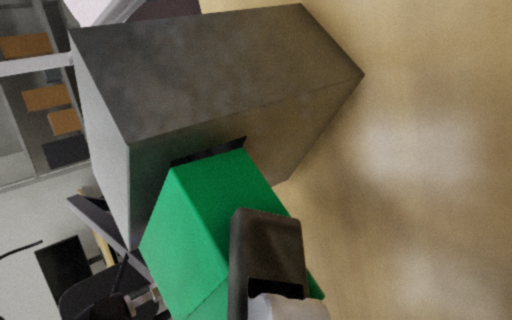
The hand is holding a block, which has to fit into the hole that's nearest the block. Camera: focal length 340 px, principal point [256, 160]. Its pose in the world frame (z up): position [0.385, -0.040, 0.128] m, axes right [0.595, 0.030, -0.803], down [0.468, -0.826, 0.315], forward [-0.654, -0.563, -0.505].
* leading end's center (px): [186, 201]
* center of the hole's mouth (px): [198, 188]
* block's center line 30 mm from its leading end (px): [223, 266]
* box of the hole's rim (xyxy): [159, 135, 247, 230]
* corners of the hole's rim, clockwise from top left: [170, 161], [247, 135], [216, 205], [159, 230]
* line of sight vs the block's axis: 70°
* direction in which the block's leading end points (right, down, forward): [-0.54, -0.77, 0.34]
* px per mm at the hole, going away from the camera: 0.8
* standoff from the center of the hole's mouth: 6.8 mm
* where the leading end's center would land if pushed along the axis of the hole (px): [179, 188]

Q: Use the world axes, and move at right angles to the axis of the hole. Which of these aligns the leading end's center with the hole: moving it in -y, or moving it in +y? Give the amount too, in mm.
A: -y, 6.7 mm

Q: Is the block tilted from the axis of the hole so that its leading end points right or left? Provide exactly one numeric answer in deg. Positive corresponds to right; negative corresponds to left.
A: -1

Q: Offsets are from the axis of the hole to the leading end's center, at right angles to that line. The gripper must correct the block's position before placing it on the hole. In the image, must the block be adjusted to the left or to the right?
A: To the right

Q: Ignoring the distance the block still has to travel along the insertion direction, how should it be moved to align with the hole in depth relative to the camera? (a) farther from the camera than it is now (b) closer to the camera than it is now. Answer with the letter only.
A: a

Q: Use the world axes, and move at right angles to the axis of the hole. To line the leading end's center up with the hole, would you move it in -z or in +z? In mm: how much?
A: -z, 10.4 mm

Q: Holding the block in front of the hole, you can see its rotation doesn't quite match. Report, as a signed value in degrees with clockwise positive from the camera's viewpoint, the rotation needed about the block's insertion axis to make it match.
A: -9 degrees

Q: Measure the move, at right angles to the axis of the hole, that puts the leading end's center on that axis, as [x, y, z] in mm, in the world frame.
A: [-3.3, -6.7, -10.4]

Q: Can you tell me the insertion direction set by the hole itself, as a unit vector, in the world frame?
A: [-0.90, 0.44, 0.00]
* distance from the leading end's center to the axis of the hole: 12.8 mm
